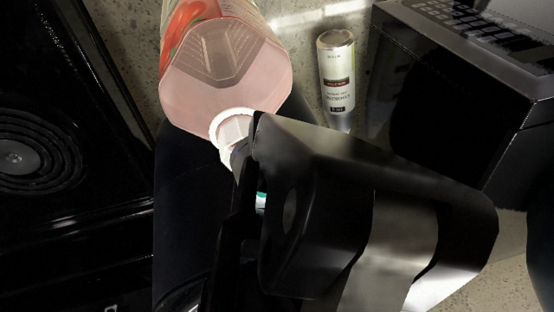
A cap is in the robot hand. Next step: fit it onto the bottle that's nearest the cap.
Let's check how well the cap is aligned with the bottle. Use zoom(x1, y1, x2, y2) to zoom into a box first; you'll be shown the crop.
zoom(180, 70, 310, 200)
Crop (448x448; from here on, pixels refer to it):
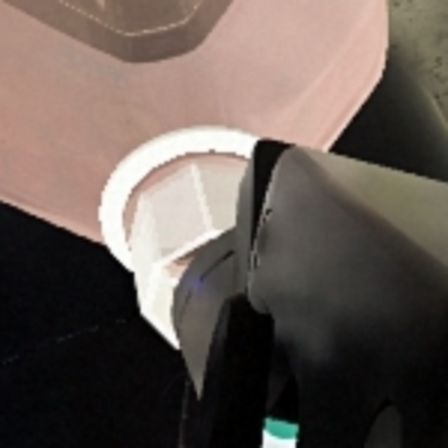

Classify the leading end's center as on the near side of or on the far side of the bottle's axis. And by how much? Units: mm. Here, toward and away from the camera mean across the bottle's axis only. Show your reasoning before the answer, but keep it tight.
Leading end at (280, 293), bottle at (224, 294)
Gap along the axis ≈ 8.8 mm
Pushed straight on, it lands at (267, 254)
Its miss has a component of 26.5 px to the near side
Scale that way ≈ 4.98 px/mm
Offset = 26.5 / 4.98 = 5.3 mm
Final answer: near side, 5.3 mm

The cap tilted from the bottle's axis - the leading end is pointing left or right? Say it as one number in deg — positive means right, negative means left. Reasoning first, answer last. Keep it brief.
Leading end at (280, 293)
10 mm back along its center line: (302, 342)
If it were straight, that would be at (295, 342)
The difference has a component of 6.6 px right
At about 7.41 px/mm, that's 6.6 / 7.41 = 0.9 mm
Its rear end leans asin(0.9 / 10) = 5° that way, so its leading end points left
Final answer: -5

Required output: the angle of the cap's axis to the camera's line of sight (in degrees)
46°

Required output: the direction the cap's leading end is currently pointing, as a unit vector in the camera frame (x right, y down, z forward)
[-0.34, -0.66, 0.67]

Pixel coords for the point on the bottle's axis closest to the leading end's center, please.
(234, 334)
